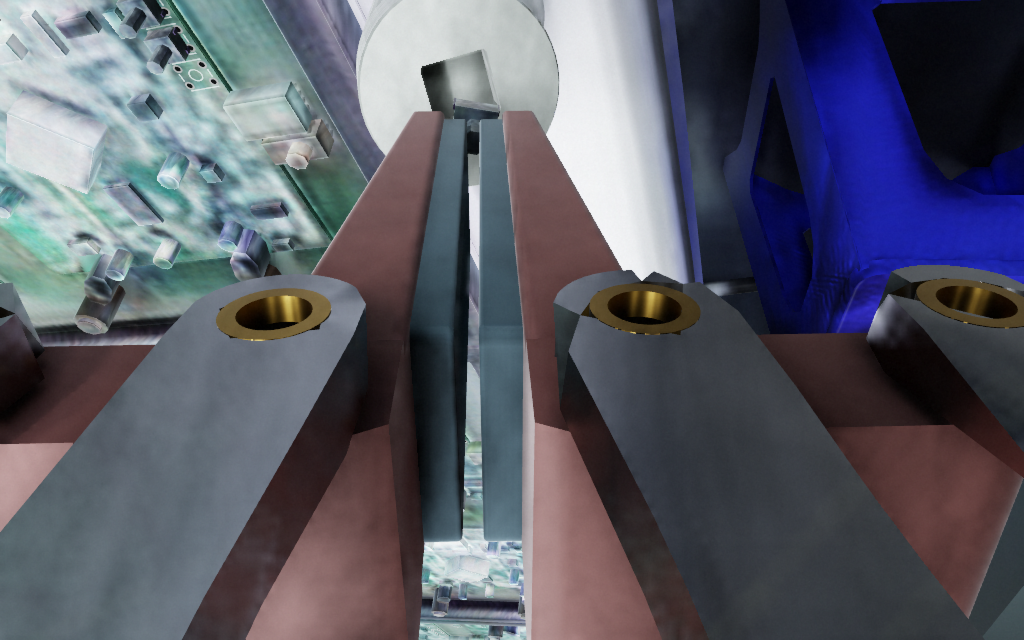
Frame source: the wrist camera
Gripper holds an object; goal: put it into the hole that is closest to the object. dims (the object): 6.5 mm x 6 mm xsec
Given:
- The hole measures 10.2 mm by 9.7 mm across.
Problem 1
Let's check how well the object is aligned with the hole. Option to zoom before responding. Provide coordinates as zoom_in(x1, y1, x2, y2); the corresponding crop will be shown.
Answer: zoom_in(360, 0, 550, 190)
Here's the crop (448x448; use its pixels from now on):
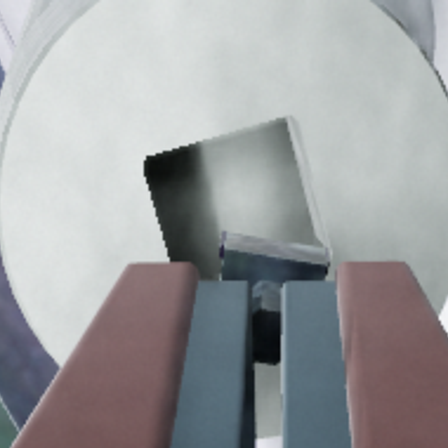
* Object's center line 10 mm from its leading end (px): (268, 334)
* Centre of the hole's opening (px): (239, 212)
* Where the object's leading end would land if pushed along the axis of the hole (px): (254, 259)
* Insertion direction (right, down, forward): [-0.19, -0.45, 0.87]
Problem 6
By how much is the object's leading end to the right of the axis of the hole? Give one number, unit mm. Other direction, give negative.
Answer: 0.9
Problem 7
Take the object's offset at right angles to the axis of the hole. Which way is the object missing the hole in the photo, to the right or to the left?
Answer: It's missing it to the right.
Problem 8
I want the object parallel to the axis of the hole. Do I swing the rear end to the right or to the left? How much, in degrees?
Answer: 9° right
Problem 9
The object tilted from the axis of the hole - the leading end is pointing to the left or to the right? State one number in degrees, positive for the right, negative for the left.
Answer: 9
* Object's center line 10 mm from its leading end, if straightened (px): (295, 321)
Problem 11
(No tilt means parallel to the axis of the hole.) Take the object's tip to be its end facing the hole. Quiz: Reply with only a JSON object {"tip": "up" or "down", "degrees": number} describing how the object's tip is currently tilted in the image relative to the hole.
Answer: {"tip": "up", "degrees": 4}
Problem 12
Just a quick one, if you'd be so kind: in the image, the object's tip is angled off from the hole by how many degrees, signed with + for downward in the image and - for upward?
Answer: -4°
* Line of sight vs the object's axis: 17°
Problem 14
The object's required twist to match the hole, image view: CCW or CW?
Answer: CCW
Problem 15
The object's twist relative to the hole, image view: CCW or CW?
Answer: CW
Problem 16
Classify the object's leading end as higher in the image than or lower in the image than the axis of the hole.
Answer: Lower
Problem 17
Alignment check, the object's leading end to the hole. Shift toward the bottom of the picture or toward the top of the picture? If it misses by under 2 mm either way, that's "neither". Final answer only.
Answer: Up
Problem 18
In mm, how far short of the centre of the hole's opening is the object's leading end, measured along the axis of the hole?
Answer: Can't tell exactly when looking along the axis: about 0 to 11 mm. A side view would settle it.
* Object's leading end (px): (269, 281)
